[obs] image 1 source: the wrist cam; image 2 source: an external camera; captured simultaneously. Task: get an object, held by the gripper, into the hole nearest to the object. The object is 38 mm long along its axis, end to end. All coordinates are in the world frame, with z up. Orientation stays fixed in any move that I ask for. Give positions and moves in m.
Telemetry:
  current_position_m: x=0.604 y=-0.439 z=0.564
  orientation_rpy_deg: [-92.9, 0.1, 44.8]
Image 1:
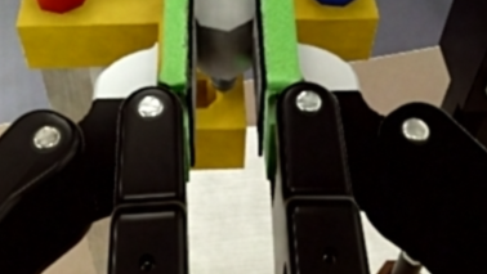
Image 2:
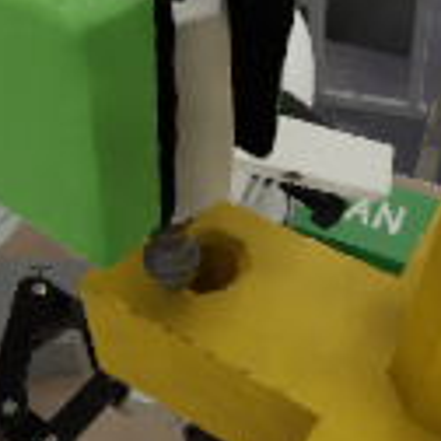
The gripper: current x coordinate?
0.604 m

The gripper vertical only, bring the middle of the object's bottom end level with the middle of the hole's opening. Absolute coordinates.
x=0.604 y=-0.439 z=0.563

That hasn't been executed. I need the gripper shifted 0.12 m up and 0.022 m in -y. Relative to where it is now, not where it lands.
x=0.000 y=-0.022 z=0.120
